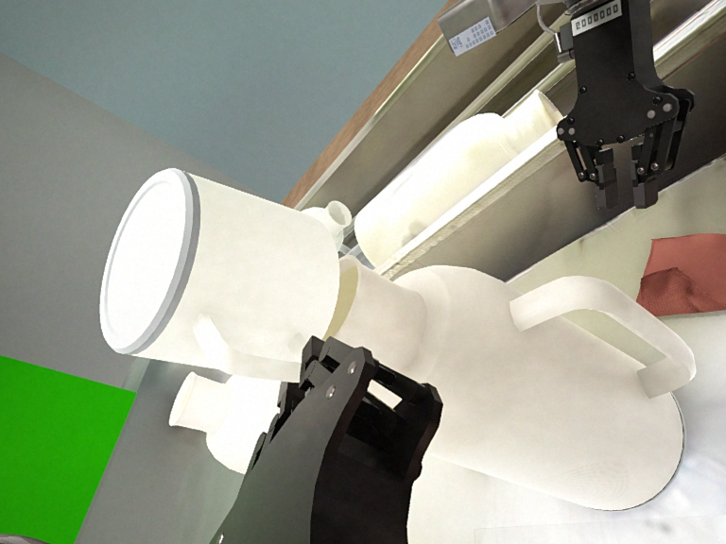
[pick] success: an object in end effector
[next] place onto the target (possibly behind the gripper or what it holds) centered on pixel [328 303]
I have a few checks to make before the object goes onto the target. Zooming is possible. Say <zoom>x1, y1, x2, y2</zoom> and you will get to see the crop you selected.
<zoom>90, 160, 410, 480</zoom>
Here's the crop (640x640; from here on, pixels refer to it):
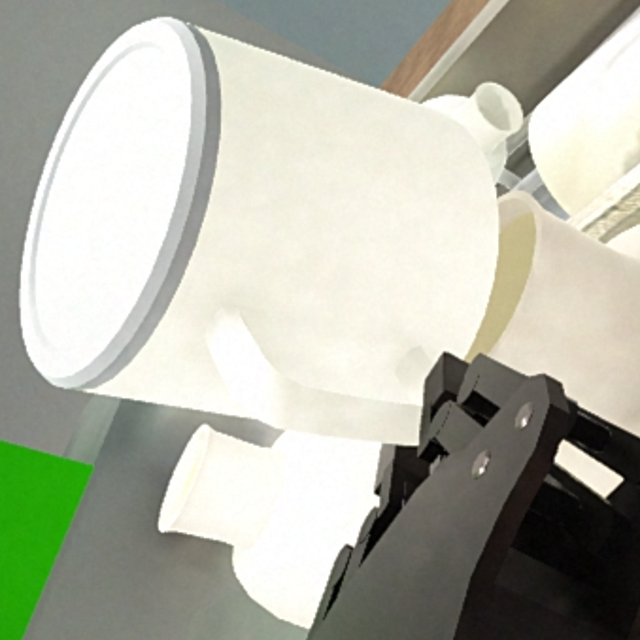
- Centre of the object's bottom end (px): x=379, y=264
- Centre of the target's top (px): x=477, y=287
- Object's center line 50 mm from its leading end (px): x=208, y=221
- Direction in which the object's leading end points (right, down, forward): [0.65, 0.24, 0.72]
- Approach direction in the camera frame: [0.80, 0.41, 0.44]
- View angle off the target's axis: 66 degrees
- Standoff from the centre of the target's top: 29 mm
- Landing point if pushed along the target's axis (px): x=466, y=303
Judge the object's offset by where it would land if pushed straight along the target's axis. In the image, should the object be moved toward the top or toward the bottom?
Top
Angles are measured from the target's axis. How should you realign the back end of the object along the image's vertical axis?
Tilt it up
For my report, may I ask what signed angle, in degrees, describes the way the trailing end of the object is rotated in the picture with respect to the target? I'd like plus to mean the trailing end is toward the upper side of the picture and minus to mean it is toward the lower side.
-8°
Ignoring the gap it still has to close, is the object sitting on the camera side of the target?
No
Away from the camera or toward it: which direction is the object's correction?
Toward the camera.
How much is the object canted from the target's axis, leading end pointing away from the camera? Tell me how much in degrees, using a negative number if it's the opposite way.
+20
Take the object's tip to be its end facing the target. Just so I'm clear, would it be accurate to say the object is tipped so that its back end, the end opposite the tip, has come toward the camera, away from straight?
Yes
